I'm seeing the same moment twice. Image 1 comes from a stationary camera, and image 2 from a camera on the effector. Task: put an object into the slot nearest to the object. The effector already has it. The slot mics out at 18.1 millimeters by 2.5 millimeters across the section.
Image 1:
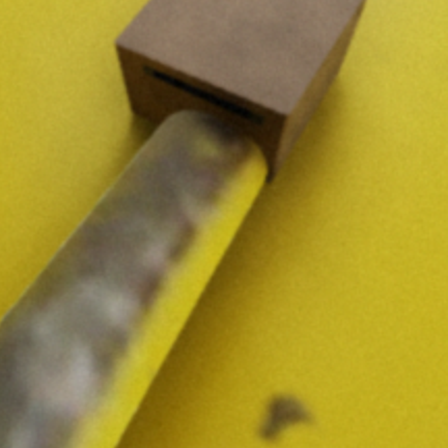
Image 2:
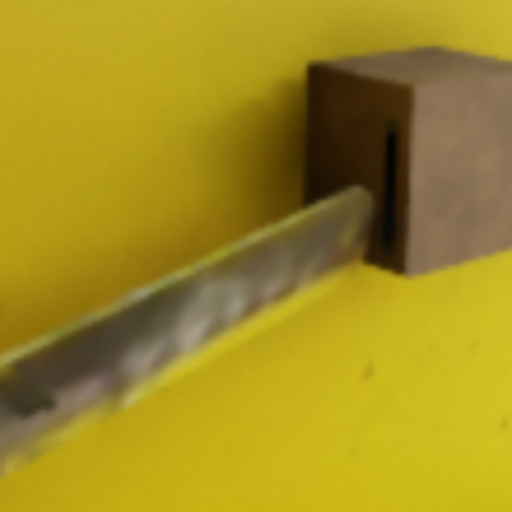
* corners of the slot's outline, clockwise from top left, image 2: (386, 132), (397, 135), (393, 243), (383, 239)
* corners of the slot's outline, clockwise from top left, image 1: (152, 68), (250, 111), (249, 119), (153, 76)

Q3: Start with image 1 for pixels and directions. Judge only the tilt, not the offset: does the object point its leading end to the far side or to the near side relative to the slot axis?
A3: far side

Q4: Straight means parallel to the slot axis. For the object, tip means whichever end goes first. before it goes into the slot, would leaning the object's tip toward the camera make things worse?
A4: no

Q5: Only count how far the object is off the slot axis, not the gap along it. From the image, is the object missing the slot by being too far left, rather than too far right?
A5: No

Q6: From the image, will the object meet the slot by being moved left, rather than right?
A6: Yes
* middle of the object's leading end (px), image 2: (367, 225)
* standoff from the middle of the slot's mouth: 2.2 mm
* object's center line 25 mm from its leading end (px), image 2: (278, 271)
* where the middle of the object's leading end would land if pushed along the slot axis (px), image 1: (233, 117)
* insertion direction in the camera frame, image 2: [0.75, -0.14, 0.65]
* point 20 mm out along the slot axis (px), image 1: (133, 180)
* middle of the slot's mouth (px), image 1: (197, 92)
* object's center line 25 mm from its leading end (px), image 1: (151, 234)

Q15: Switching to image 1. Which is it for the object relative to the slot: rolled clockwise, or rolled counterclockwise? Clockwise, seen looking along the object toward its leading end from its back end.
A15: clockwise

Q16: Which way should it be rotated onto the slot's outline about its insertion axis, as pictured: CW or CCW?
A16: CCW
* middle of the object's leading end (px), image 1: (227, 126)
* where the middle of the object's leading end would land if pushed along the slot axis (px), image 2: (376, 223)
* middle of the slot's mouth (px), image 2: (390, 188)
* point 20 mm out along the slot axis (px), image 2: (296, 208)

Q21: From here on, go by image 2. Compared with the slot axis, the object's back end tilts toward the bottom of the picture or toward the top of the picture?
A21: down

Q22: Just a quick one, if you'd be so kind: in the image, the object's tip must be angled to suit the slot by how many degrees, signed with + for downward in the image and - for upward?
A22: +8°
